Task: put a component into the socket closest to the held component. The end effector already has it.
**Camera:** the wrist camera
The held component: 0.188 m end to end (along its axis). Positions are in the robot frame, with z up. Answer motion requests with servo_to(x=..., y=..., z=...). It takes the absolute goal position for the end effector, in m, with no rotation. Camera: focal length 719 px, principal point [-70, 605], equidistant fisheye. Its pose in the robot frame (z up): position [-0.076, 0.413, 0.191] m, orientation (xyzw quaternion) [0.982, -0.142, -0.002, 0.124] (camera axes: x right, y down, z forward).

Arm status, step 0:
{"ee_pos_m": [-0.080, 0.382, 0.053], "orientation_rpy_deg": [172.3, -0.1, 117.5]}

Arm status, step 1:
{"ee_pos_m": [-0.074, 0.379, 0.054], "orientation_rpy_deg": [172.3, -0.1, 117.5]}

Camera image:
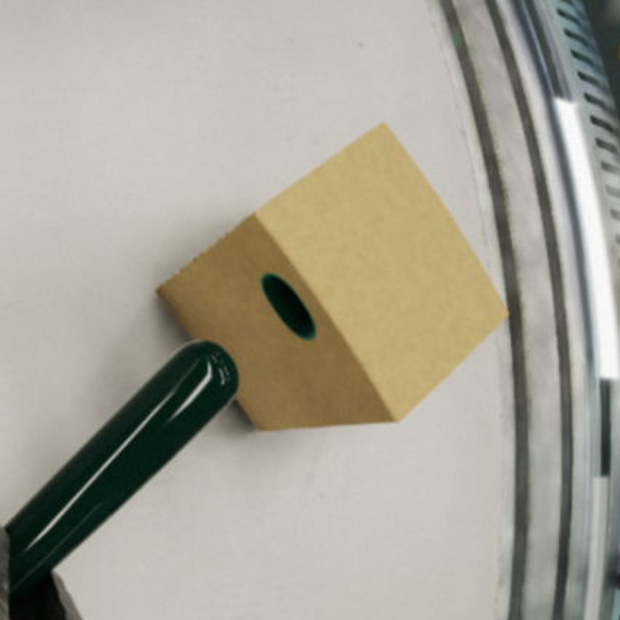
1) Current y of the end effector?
0.379
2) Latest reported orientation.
[172.3, -0.1, 117.5]
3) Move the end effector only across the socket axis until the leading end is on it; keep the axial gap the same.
servo_to(x=-0.074, y=0.378, z=0.051)
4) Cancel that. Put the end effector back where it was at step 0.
servo_to(x=-0.080, y=0.382, z=0.053)
